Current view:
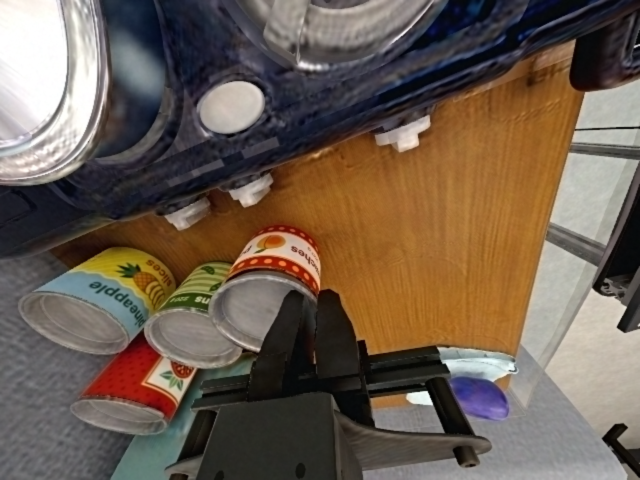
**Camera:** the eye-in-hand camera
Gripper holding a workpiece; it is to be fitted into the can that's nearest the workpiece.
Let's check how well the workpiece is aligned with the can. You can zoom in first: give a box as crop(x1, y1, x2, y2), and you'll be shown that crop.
crop(200, 190, 400, 390)
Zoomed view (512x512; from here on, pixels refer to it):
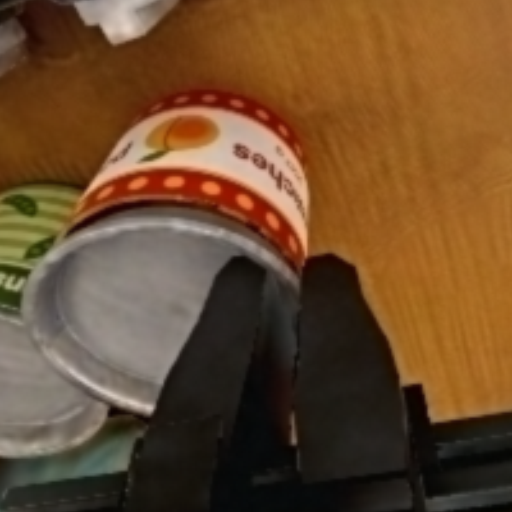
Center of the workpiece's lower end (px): [181, 304]
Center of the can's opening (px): [177, 297]
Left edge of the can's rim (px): [50, 266]
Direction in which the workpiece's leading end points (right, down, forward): [0.01, -0.49, 0.87]
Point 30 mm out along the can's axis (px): [141, 413]
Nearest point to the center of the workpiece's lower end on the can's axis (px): [172, 312]
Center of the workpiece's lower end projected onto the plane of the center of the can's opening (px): [185, 288]

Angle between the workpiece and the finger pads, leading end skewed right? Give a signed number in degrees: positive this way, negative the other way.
+1

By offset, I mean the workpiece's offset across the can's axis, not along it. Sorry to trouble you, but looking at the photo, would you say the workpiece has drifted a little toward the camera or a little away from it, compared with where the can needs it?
toward

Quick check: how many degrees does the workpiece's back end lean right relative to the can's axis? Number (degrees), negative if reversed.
0

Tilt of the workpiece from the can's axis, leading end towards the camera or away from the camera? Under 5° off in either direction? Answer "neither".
neither
